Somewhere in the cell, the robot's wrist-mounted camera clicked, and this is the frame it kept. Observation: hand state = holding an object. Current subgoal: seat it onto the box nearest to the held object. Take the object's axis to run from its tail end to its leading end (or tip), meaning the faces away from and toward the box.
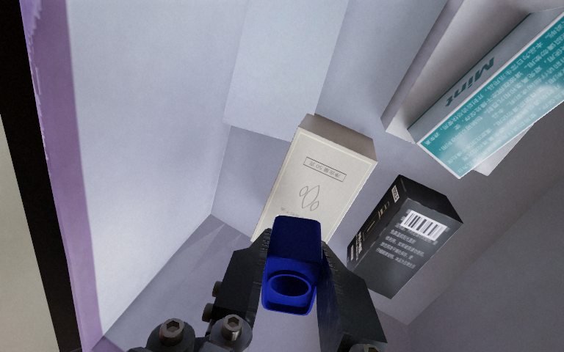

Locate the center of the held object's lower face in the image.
x=294, y=245
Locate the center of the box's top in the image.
x=305, y=207
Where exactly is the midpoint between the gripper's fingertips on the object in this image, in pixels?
x=293, y=238
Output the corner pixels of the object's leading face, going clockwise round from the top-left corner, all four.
x=274, y=211, x=323, y=218, x=310, y=272, x=270, y=266
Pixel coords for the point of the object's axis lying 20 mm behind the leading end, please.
x=290, y=280
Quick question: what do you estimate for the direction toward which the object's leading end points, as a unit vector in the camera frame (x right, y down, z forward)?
[0.13, -0.62, 0.77]
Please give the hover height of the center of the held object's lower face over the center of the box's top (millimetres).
38 mm
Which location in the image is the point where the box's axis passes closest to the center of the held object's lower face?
x=294, y=244
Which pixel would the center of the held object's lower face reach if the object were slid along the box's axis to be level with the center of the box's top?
x=305, y=207
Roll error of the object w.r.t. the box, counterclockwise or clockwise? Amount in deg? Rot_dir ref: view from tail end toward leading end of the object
counterclockwise, 15°
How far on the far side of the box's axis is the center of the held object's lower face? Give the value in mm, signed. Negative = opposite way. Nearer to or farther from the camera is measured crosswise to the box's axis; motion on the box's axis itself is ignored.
0
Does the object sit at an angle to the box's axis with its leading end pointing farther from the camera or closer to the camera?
closer
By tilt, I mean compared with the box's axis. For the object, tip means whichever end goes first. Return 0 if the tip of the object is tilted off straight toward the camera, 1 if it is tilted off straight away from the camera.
0
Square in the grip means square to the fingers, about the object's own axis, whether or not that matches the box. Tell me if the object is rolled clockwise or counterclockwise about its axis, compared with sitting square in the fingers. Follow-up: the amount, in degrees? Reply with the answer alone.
counterclockwise, 7°
